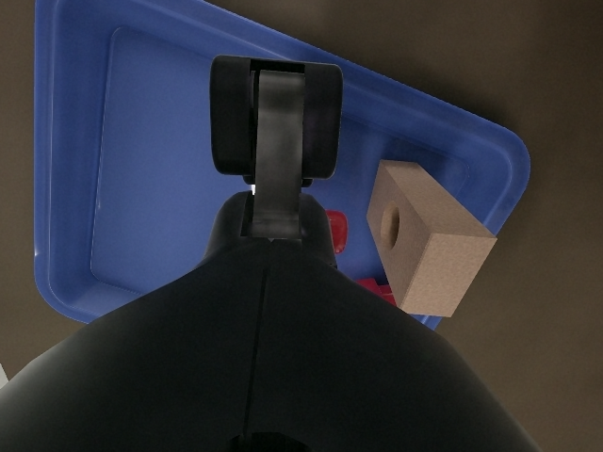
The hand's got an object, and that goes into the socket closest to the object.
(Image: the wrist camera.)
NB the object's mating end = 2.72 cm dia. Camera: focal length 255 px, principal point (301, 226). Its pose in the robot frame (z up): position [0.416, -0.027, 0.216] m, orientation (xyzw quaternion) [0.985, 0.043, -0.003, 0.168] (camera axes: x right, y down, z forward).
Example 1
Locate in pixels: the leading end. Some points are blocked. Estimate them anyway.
(344, 233)
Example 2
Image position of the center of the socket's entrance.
(389, 226)
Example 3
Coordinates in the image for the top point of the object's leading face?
(346, 213)
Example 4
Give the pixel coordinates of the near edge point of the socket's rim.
(399, 226)
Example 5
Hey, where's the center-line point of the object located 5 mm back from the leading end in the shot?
(336, 232)
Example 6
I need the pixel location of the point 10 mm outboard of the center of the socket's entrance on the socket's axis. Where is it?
(373, 224)
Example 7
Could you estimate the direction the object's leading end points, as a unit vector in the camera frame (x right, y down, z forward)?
[1.00, 0.07, 0.03]
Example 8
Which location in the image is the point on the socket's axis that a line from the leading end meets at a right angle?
(344, 222)
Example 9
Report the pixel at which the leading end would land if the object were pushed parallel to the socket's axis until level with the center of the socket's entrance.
(390, 237)
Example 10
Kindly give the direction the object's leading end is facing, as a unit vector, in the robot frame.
[1.00, 0.01, -0.03]
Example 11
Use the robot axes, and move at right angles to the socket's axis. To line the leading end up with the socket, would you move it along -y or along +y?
+y
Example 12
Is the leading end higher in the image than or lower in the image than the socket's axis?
lower
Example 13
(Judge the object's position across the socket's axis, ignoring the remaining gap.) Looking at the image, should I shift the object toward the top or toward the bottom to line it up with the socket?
Shift it toward the top of the image.
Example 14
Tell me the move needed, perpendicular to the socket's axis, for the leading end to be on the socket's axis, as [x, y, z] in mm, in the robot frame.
[0.0, 5.1, -5.7]
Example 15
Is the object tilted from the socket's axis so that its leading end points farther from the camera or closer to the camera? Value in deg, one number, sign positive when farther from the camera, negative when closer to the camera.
1
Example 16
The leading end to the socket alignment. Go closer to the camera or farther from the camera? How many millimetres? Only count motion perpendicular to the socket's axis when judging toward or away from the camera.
4 mm farther
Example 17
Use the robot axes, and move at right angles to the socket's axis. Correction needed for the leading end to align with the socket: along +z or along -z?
-z
